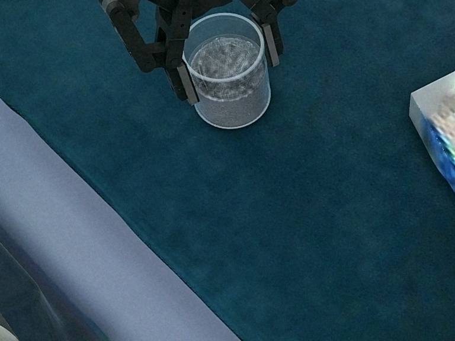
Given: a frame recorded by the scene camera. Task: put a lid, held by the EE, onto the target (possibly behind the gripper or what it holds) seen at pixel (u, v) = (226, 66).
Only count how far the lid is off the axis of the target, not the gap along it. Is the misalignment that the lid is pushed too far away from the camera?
Yes
